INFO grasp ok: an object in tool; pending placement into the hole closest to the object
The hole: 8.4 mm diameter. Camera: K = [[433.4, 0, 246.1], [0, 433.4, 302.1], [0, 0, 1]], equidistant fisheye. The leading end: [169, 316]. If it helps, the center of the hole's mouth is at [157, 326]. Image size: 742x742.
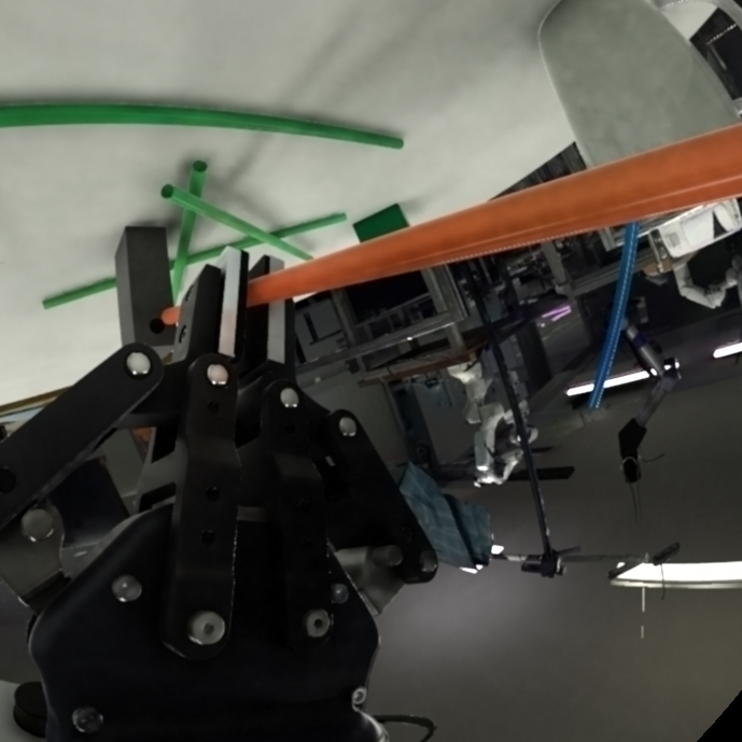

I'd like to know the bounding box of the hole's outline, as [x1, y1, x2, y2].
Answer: [149, 318, 164, 333]
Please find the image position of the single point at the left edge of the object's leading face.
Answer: [161, 315]
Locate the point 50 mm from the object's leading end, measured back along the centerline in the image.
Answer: [202, 307]
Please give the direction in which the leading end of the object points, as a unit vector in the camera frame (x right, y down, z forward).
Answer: [-0.43, 0.10, 0.90]
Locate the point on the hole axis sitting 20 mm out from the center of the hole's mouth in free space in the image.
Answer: [166, 315]
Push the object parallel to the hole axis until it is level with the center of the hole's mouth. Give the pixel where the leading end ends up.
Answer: [162, 324]
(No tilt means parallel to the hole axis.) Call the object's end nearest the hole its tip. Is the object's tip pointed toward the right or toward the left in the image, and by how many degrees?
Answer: Toward the left, 1.7°
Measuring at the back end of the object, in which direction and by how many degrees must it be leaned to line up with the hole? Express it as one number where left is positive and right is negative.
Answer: +1.7°
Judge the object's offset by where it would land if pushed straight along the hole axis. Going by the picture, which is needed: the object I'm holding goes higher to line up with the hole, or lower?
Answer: lower
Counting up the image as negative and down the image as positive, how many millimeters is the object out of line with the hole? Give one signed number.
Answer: -1.5 mm
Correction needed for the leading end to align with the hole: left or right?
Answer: left
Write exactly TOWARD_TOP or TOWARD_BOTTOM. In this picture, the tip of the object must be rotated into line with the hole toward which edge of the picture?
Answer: TOWARD_BOTTOM
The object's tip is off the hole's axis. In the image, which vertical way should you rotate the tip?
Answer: Down
